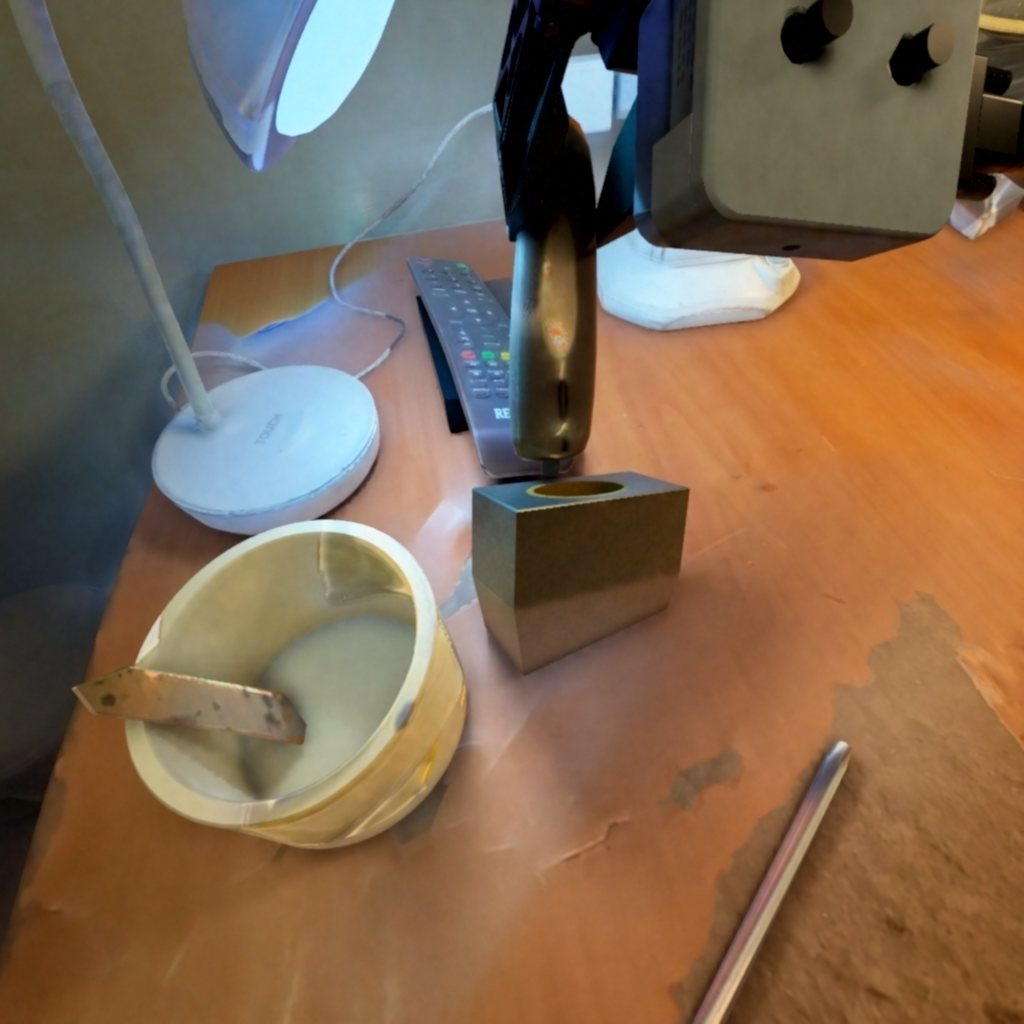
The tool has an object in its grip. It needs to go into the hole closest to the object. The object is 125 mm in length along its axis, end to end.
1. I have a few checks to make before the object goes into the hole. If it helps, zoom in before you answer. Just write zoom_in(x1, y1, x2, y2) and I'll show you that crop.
zoom_in(330, 20, 840, 530)
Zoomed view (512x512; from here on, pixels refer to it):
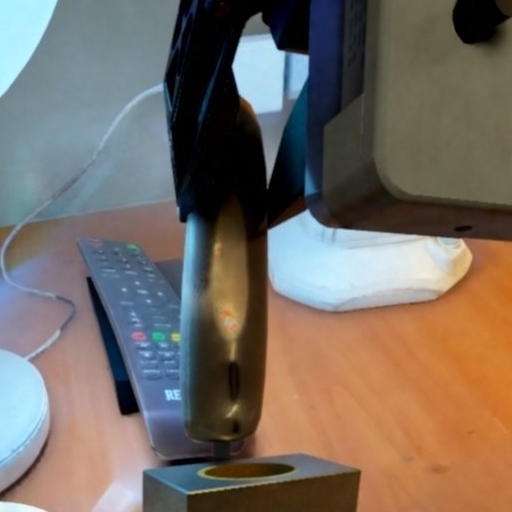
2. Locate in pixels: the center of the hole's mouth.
(250, 470)
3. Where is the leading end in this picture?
(221, 456)
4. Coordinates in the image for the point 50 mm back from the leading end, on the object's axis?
(225, 327)
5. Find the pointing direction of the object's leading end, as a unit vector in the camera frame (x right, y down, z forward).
[-0.01, 0.95, 0.31]
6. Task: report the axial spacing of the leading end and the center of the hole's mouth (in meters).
0.0018 m
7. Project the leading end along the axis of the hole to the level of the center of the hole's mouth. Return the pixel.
(221, 460)
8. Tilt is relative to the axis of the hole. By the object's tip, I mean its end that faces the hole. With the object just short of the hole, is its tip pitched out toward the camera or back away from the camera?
Back away from the camera
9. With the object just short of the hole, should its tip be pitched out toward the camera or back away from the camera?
Out toward the camera
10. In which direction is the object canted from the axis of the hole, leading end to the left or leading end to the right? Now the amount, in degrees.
Right, 1°
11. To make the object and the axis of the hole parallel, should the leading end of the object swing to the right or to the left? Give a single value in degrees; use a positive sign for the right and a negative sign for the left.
-1
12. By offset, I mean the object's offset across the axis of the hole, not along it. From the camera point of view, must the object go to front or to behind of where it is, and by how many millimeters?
To front, 14.9 mm
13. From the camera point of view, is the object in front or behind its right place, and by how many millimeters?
Behind, 14.9 mm
